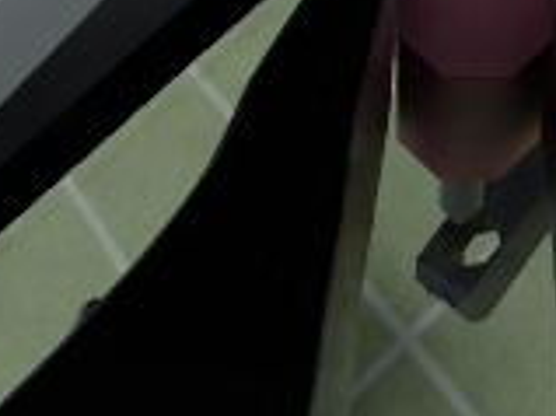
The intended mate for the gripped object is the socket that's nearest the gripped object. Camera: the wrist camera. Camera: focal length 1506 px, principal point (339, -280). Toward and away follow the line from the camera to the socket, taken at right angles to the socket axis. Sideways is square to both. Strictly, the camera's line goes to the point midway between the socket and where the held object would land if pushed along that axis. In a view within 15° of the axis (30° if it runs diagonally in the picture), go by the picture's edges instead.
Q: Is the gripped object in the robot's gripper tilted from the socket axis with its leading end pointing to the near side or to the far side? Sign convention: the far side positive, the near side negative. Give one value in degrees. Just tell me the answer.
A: 14
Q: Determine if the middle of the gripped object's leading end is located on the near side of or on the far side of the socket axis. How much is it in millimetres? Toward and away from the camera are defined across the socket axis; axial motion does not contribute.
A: Far side, 0.5 mm
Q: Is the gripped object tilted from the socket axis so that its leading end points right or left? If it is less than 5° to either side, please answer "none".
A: Left
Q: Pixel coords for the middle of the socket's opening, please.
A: (471, 236)
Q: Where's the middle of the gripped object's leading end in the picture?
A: (458, 215)
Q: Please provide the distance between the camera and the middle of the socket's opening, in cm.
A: 19.5 cm
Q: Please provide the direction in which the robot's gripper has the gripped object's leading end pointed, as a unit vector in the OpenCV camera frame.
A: [0.03, 0.66, 0.75]
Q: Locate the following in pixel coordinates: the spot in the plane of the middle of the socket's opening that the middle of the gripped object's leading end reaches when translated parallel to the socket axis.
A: (471, 231)
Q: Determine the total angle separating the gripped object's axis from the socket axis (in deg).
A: 21°
